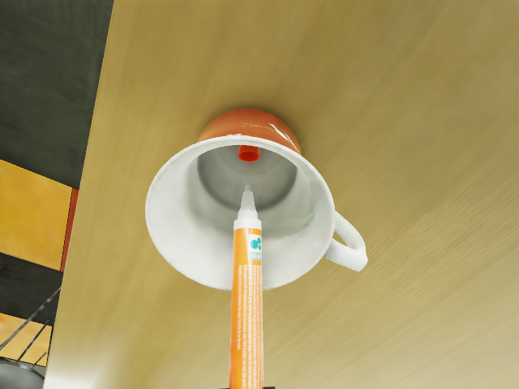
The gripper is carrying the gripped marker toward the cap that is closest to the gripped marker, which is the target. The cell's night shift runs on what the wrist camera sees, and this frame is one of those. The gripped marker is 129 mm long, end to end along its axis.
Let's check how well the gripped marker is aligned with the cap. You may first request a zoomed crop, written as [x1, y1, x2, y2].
[170, 120, 290, 240]
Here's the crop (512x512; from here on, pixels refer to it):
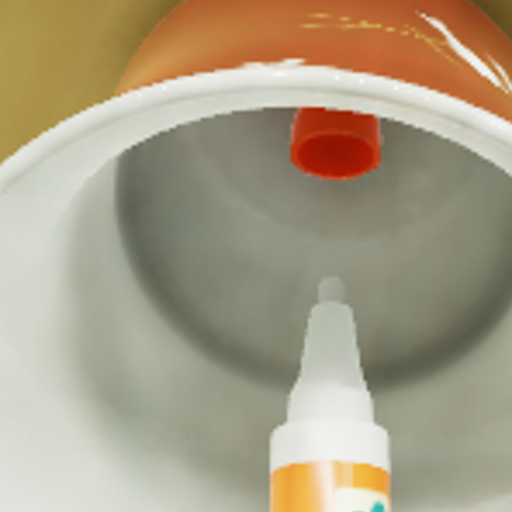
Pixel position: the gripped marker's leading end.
(331, 280)
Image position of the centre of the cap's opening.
(335, 155)
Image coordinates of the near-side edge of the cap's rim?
(336, 134)
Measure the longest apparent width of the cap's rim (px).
77
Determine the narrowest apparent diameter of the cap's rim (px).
41
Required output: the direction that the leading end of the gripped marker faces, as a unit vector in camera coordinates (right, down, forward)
[-0.01, -0.92, 0.40]
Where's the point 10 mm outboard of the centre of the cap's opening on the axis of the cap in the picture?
(334, 209)
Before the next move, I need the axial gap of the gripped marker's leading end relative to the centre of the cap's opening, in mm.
23.5
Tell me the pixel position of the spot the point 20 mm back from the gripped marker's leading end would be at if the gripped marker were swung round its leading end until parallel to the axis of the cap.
(329, 406)
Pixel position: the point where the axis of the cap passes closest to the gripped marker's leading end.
(333, 286)
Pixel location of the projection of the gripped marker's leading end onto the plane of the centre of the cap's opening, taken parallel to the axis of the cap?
(333, 147)
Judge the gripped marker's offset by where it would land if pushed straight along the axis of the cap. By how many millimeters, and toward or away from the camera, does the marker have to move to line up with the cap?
2.4 mm away from the camera.
